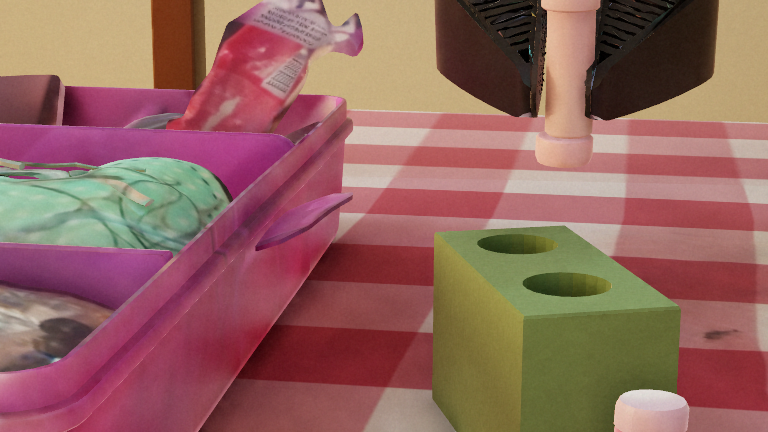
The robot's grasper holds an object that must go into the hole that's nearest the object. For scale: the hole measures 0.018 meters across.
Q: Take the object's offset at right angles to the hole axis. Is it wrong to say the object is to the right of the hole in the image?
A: No

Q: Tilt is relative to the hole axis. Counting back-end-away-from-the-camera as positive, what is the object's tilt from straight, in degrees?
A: -3.4 degrees

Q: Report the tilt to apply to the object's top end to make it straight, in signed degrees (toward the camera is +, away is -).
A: -3.4°
